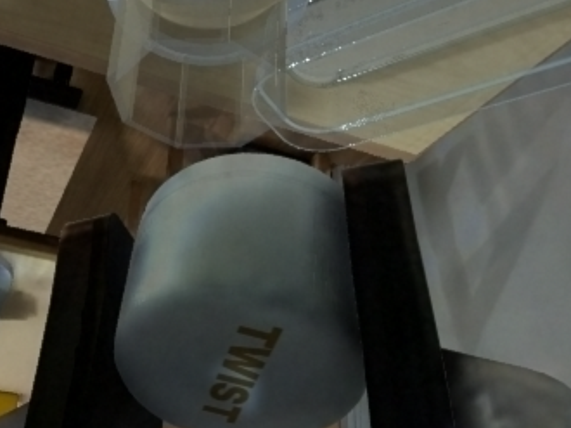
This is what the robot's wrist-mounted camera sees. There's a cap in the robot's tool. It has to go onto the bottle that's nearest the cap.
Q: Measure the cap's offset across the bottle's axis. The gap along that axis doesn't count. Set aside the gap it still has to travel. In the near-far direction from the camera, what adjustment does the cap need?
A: Move it nearer the camera.
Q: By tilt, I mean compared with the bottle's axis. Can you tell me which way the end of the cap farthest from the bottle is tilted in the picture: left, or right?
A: Left
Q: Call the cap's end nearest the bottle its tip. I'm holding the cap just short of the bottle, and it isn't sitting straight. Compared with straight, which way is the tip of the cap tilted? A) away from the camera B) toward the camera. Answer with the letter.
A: A
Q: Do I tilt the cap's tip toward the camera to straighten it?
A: Yes.
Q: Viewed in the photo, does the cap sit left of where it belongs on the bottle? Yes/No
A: No
